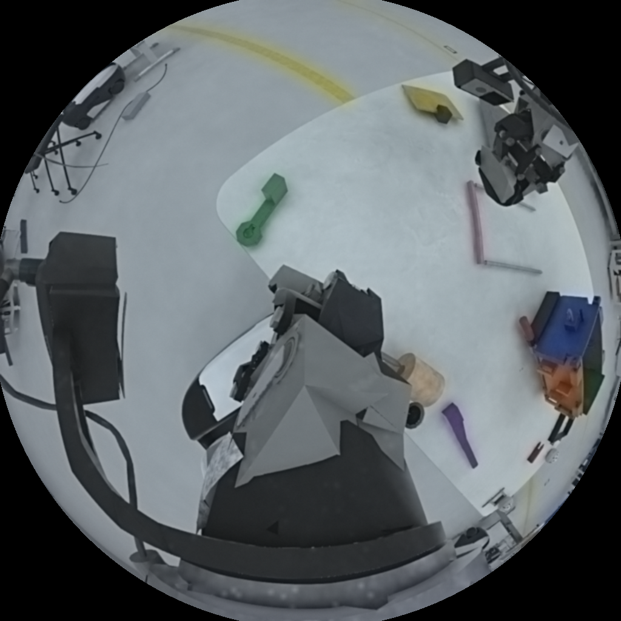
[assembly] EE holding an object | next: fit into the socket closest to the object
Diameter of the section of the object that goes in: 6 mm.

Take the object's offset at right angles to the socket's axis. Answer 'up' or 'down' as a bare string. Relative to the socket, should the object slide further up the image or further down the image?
down
